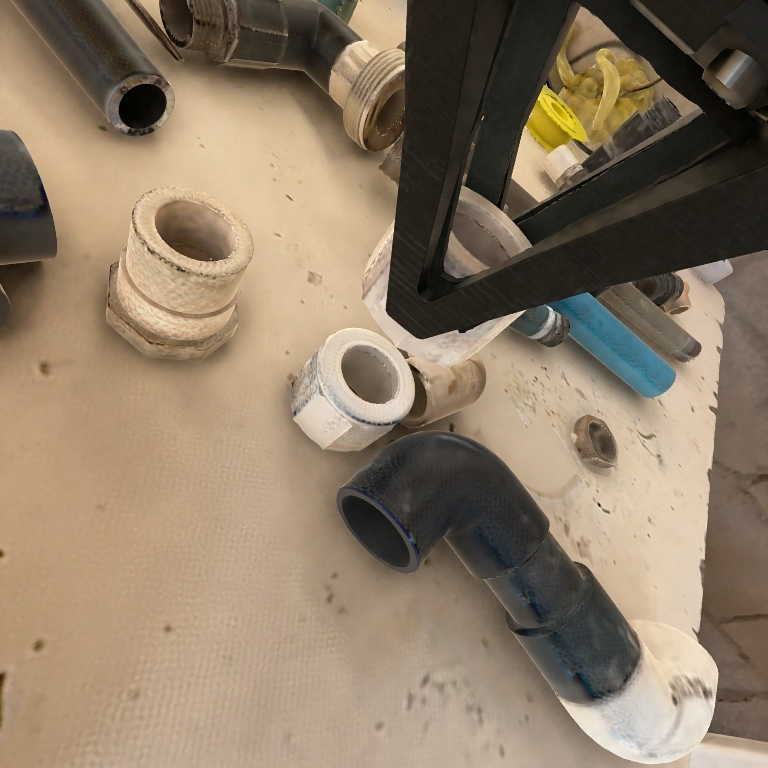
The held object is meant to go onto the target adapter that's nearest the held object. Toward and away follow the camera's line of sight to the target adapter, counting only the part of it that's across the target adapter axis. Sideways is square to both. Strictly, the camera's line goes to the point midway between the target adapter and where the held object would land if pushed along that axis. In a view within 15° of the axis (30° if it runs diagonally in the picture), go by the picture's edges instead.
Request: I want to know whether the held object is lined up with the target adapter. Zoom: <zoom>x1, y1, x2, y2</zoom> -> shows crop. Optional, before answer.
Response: <zoom>250, 140, 620, 510</zoom>
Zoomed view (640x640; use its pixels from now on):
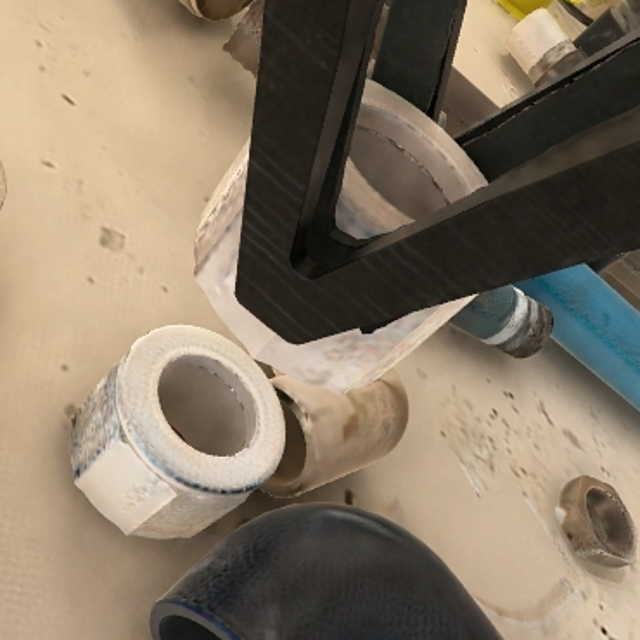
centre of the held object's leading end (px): (297, 291)
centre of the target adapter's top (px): (209, 404)
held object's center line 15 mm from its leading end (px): (354, 227)
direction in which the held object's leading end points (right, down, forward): [-0.49, 0.50, 0.71]
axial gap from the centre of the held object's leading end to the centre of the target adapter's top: 0.0357 m
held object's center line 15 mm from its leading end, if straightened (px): (358, 233)
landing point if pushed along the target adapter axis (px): (190, 395)

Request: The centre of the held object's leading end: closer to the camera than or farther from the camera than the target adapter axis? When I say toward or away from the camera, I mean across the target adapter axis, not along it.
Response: closer

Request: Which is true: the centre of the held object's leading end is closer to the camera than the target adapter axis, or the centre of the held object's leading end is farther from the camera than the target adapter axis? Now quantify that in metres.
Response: 0.0022 m closer

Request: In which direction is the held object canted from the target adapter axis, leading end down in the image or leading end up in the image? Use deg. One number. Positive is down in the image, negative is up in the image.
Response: +3.9

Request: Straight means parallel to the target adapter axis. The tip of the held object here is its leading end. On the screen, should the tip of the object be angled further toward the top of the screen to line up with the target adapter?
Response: Yes
